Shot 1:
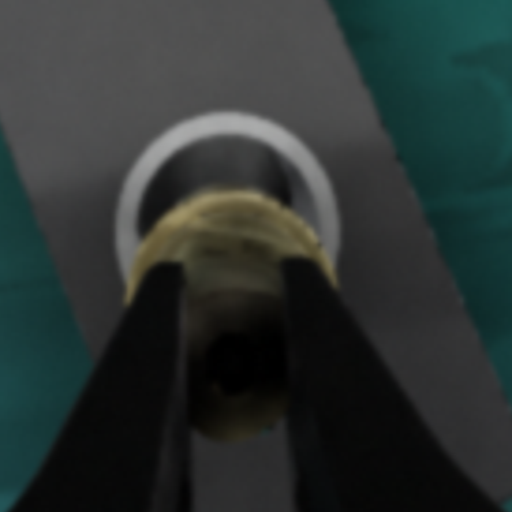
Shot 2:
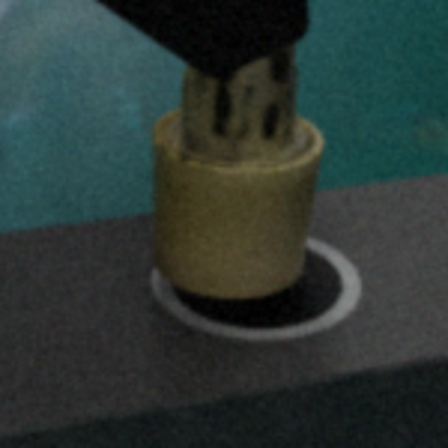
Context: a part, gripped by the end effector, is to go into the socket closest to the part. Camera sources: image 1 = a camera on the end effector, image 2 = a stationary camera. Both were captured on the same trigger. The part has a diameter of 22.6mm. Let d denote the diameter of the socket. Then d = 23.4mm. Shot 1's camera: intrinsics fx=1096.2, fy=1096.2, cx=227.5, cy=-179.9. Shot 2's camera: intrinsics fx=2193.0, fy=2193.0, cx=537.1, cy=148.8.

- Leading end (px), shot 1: [230, 267]
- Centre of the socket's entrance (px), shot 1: [228, 230]
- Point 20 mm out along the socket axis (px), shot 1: [246, 261]
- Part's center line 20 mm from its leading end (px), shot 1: [232, 305]
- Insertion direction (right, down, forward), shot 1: [-0.10, 0.20, 0.98]
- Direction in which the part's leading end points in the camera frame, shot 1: [-0.01, 0.20, 0.98]
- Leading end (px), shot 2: [228, 265]
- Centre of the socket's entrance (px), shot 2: [257, 281]
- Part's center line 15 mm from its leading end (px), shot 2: [236, 165]
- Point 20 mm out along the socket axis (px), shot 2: [266, 154]
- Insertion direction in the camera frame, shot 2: [-0.12, 0.87, 0.48]
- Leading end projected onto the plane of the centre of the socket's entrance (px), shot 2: [227, 279]
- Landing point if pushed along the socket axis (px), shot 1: [229, 264]

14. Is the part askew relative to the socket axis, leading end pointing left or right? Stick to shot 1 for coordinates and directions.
Right

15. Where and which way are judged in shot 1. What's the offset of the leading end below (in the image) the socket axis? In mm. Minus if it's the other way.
4

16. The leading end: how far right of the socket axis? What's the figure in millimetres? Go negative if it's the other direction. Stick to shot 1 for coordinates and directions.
0
